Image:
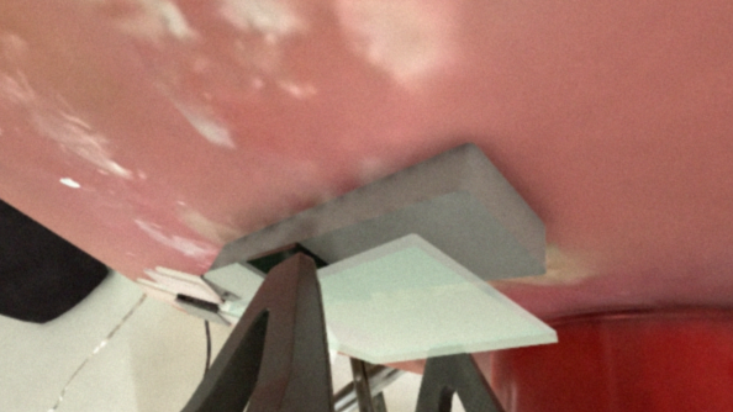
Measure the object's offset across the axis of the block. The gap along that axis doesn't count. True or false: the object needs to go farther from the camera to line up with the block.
True
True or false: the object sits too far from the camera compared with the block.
False
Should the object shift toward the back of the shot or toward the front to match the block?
Toward the back
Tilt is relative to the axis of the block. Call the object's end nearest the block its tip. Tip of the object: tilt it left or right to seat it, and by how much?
Right by 10°
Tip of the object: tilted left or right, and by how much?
Left by 10°
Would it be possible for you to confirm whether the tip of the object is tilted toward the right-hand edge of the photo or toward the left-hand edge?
It is tilted toward the left-hand edge.
